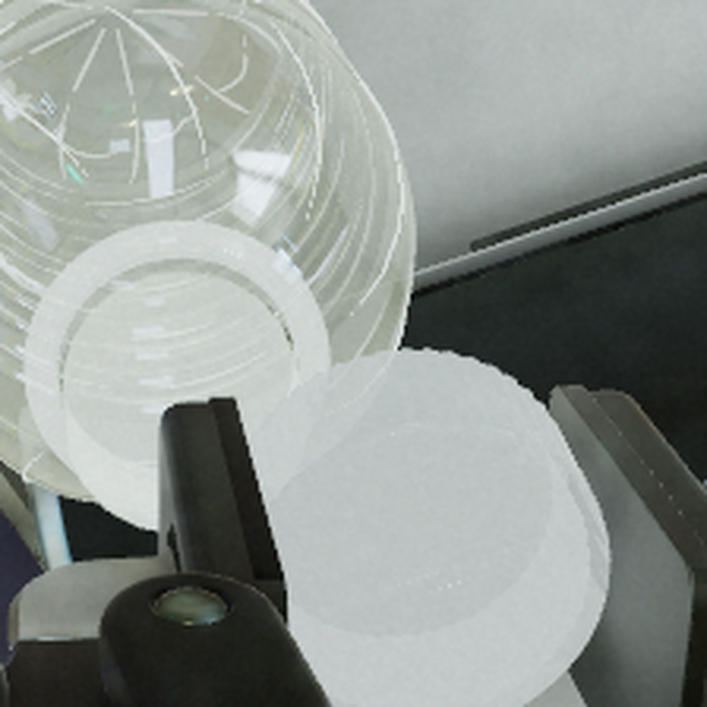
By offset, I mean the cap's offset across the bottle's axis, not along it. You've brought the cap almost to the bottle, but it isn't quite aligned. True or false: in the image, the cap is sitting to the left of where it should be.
False
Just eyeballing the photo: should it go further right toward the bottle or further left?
It should go further left.
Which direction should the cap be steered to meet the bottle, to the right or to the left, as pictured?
It should be steered to the left.
